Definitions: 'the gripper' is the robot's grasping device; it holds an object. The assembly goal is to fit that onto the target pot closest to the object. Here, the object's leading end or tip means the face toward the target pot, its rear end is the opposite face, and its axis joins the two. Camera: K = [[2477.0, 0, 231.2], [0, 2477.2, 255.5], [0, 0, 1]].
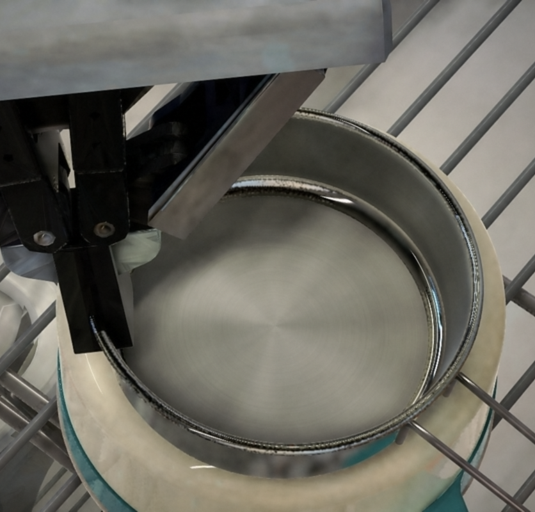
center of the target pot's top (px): (282, 284)
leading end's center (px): (274, 328)
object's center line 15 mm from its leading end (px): (279, 299)
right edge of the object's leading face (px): (441, 343)
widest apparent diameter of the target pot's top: 410 px
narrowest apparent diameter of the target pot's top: 357 px
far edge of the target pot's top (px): (293, 110)
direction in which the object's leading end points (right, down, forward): [-0.07, 0.51, 0.86]
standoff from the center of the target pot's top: 14 mm
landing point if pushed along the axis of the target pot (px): (273, 353)

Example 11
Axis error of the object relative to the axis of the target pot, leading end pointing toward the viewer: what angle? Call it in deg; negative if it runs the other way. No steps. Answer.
1.2

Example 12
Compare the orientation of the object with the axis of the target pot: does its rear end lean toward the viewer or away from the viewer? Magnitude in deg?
away, 1.2 degrees

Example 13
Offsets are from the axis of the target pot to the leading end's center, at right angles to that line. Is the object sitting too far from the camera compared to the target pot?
No

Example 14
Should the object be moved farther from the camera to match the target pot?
Yes

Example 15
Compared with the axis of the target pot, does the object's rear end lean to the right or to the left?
right

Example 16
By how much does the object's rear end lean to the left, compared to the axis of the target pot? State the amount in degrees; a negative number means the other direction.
-2.9

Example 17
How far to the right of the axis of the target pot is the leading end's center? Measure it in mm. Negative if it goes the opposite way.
-1

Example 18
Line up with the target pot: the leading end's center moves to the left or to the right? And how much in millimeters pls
right, 1 mm
